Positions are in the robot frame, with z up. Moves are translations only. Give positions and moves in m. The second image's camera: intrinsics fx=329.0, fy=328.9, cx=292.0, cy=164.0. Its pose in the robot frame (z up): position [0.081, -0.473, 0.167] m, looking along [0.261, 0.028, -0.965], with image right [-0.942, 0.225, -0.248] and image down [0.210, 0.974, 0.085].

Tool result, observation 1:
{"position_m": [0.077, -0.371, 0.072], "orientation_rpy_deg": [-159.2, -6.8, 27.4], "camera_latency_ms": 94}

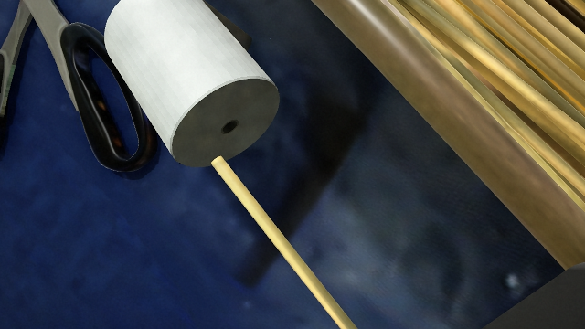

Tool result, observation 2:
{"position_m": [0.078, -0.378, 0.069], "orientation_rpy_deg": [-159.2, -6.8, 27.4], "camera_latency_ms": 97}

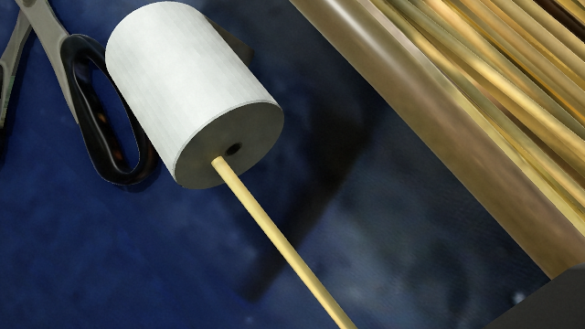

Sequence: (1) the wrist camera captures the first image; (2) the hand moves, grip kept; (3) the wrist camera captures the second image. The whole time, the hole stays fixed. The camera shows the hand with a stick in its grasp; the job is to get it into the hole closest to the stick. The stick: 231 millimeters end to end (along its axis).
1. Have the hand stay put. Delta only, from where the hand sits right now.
[0.000, 0.000, 0.000]

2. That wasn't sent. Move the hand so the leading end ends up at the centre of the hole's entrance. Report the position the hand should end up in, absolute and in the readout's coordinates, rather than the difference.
[0.074, -0.380, 0.063]

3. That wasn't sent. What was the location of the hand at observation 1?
[0.077, -0.371, 0.072]
